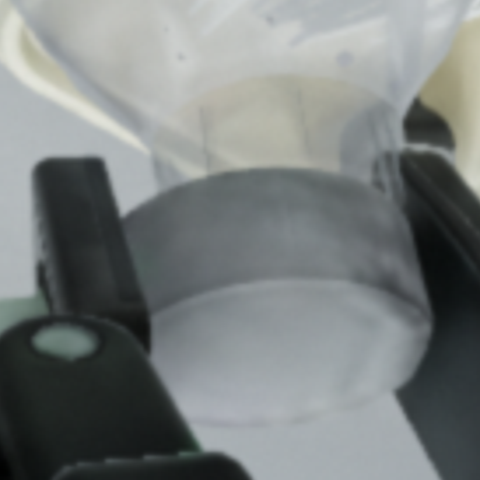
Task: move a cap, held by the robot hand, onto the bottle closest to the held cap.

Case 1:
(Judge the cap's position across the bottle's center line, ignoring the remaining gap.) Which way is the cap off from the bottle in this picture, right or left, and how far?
Left, 3.6 mm
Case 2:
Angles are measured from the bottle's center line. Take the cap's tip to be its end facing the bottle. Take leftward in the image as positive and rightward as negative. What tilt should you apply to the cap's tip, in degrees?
-2°
